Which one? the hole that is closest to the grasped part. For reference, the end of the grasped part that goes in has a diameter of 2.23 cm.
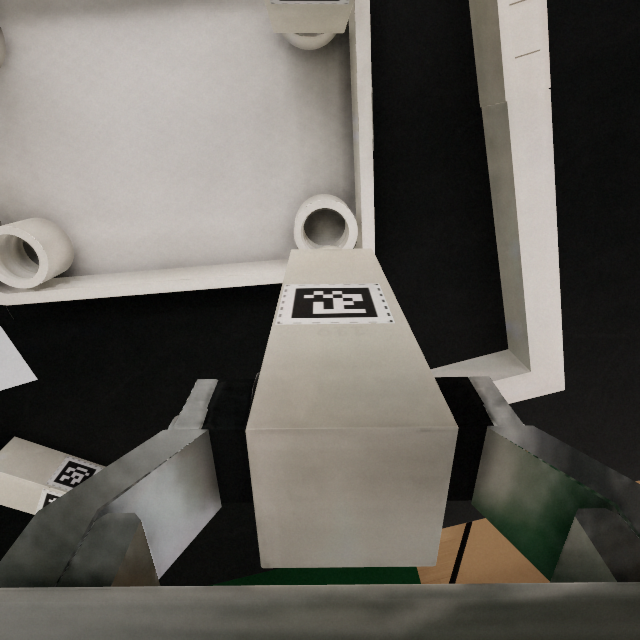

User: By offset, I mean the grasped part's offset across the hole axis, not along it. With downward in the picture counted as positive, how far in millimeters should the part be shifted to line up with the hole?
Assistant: -8.9 mm
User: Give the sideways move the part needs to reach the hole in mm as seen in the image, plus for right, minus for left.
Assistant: -0.9 mm
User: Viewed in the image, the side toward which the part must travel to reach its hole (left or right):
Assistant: Left
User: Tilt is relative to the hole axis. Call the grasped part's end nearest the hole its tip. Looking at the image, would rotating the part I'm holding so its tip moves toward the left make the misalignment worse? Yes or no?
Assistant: No
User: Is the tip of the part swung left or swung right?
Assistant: It's swung right.
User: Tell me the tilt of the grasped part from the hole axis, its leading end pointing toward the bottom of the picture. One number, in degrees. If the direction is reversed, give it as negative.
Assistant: -0.9
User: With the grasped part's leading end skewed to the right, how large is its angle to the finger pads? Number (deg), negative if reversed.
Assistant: -0.2
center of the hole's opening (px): [324, 232]
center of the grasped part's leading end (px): [329, 267]
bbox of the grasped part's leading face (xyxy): [307, 244, 352, 288]
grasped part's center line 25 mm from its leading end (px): [331, 286]
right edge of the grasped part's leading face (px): [352, 267]
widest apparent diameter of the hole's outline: 48 px
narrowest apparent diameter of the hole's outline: 47 px
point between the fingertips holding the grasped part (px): [341, 403]
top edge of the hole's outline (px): [325, 207]
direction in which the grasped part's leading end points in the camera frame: [0.00, -0.41, 0.91]
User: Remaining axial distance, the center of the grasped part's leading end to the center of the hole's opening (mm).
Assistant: Hard to tell from nearly end-on: roughly 26 to 48 mm. A look from the side would help.
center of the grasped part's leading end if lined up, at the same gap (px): [327, 247]
